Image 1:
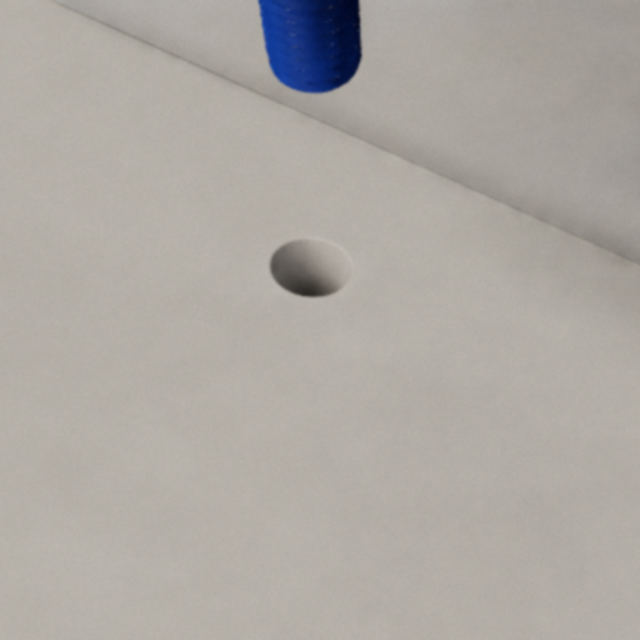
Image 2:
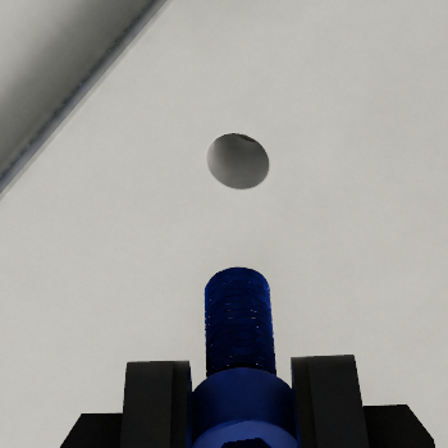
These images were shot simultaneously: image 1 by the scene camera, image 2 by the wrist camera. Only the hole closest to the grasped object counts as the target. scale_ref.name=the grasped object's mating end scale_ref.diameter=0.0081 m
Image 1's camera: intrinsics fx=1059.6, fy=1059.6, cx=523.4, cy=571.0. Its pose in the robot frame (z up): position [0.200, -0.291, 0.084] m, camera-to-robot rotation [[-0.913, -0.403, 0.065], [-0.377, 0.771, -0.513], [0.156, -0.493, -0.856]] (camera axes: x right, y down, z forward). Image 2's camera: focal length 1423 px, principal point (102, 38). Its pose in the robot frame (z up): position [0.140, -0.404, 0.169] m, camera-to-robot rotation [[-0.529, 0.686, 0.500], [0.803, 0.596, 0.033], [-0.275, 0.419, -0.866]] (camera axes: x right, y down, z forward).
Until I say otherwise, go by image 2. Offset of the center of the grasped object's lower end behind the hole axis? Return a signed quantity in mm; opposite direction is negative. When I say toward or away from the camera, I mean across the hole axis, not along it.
-2

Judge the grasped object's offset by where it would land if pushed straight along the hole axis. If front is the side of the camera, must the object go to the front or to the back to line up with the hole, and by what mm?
To the back, 2 mm.

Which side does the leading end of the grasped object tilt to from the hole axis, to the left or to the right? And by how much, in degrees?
Left, 14°

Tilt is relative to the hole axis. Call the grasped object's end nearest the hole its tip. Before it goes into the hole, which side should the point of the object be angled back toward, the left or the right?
It should be angled back toward the right.

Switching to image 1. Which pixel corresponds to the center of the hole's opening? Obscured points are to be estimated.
(311, 266)

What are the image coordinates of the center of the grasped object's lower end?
(314, 55)

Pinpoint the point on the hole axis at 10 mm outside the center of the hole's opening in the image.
(310, 196)

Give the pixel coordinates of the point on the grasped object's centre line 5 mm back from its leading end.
(310, 10)

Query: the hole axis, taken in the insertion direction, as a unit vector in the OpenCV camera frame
[-0.16, 0.49, 0.86]

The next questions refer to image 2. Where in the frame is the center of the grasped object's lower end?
(236, 289)

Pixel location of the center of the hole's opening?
(237, 161)

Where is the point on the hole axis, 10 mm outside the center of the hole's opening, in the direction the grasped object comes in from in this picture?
(223, 197)

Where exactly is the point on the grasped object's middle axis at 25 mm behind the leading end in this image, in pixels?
(244, 441)

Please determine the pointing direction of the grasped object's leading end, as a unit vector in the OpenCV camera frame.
[0.05, -0.51, 0.86]

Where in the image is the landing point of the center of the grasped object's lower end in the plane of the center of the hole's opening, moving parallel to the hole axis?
(278, 166)

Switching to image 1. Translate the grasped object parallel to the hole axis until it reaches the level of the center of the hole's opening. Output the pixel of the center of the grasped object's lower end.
(318, 305)
